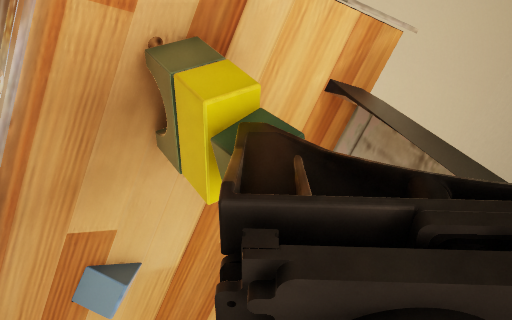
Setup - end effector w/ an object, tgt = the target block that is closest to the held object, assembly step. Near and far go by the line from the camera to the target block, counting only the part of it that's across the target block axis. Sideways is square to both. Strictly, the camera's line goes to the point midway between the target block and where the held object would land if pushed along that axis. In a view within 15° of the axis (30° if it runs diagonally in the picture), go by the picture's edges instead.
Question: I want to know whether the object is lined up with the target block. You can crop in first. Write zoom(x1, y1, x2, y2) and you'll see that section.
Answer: zoom(150, 10, 410, 270)
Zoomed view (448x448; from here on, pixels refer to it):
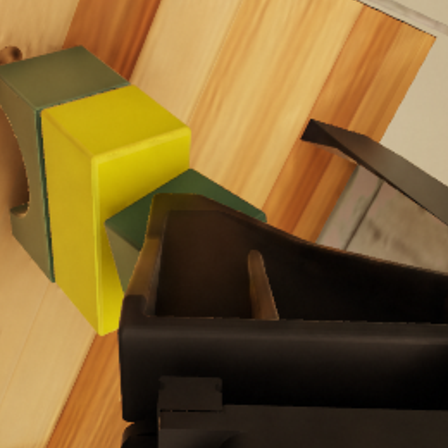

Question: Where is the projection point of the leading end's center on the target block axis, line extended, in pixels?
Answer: (148, 244)

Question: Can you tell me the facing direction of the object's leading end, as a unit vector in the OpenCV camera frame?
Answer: [-0.63, -0.46, 0.63]

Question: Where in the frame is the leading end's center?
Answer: (156, 234)

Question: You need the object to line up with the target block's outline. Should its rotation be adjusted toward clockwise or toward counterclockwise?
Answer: It should be adjusted toward clockwise.

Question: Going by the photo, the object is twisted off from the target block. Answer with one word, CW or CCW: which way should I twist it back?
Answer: CW

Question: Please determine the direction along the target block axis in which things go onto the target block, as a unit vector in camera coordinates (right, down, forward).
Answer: [-0.56, -0.55, 0.62]

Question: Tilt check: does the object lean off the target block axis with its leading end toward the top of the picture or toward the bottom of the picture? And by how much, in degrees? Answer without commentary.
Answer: 6° down

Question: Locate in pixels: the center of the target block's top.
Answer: (144, 239)

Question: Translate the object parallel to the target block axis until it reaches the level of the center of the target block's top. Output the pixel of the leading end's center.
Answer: (152, 230)

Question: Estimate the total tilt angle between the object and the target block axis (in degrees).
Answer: 6
